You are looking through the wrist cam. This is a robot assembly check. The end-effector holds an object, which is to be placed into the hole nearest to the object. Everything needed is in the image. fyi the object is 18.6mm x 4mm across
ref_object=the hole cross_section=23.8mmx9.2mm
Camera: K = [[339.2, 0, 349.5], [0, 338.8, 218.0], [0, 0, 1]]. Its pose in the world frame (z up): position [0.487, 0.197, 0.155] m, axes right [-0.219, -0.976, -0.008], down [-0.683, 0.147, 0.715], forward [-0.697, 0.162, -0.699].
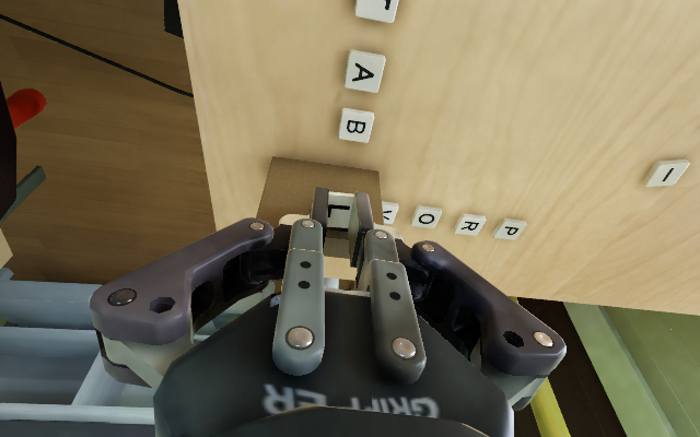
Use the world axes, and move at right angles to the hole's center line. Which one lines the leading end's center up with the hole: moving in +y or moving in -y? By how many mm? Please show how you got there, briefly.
Move right ≈ 4.5 mm, along [-0.38, -0.92, 0.13]
Move away from the camera ≈ 3.7 mm, along [-0.05, -0.12, -0.99]
y: 4.5 × -0.92 + 3.7 × -0.12 = -4.6 mm
Answer: -y, 4.6 mm
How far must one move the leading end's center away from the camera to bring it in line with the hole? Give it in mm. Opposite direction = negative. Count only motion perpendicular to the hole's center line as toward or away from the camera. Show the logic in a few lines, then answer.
Leading end at [334, 226], hole at [343, 225]
Gap along the axis ≈ 1.9 mm
Pushed straight in, it lands at [334, 228]
Its miss has a component of 5.0 px towards the camera
Scale that way ≈ 1.34 px/mm
Offset = 5.0 / 1.34 = 3.7 mm
Answer: +3.7
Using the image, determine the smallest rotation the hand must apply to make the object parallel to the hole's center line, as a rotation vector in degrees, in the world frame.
[-8, -19, 1]
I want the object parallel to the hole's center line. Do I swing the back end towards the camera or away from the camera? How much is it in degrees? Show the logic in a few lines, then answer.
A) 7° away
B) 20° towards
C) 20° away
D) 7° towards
Leading end at [334, 226]
10 mm back along its center line: [337, 209]
If it were straight, that would be at [337, 213]
The difference has a component of 4.6 px away from the camera
At about 1.35 px/mm, that's 4.6 / 1.35 = 3.4 mm
Its back end leans asin(3.4 / 10) = 20° that way, so its leading end points towards the camera
Answer: B
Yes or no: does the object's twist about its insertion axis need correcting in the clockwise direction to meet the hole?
Yes
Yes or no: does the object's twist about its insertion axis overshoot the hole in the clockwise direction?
No
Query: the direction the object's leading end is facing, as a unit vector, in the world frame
[-0.86, 0.37, 0.35]
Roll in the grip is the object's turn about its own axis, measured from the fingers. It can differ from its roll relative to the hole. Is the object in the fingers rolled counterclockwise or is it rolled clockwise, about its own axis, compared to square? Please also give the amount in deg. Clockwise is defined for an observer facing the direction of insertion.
Counterclockwise, 8°
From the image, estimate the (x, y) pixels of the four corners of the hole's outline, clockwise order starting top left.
[322, 216], [364, 221], [365, 234], [321, 229]
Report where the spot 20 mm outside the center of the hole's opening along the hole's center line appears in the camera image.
[349, 198]
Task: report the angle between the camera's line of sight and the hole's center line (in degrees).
44°
